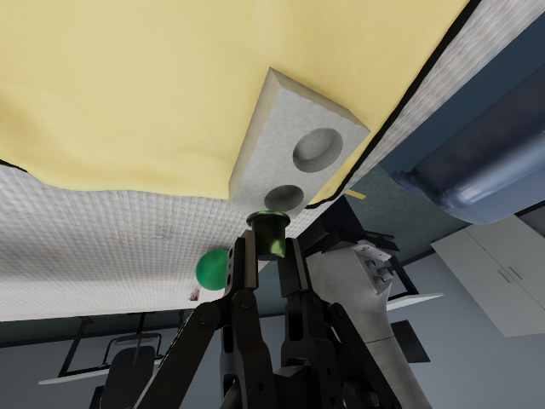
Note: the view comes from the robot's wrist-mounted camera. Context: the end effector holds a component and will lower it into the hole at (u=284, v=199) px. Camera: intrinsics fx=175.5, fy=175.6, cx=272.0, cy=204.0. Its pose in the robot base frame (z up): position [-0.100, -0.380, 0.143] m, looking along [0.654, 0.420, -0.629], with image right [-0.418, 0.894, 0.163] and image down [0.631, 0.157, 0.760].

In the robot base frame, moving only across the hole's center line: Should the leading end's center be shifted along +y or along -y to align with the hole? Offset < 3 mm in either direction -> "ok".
+y
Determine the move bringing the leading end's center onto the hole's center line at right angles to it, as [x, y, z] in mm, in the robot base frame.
[-2.3, 18.7, 0.0]
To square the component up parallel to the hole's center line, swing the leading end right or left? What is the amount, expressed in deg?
Left, 10°
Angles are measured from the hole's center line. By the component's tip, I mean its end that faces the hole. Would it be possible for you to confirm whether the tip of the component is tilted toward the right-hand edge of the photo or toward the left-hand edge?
It is tilted toward the right-hand edge.
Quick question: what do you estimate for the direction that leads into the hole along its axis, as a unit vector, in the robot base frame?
[0.00, 0.00, -1.00]
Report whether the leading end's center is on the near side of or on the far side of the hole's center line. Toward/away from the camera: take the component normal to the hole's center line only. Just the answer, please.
Near side
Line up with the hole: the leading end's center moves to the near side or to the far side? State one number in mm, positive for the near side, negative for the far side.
-8.6
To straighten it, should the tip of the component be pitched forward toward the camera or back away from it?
The tip should be pitched back away from the camera.
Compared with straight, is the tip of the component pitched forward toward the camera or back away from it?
The tip is pitched forward toward the camera.
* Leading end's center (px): (268, 220)
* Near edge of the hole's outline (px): (281, 185)
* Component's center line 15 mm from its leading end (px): (268, 239)
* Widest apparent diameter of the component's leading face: 44 px
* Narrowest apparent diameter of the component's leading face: 19 px
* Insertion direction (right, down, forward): [-0.16, -0.76, 0.63]
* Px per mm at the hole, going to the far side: 0.7
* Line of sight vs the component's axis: 65°
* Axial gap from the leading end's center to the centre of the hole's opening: 24.3 mm
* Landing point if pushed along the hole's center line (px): (264, 197)
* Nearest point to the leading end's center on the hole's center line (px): (290, 221)
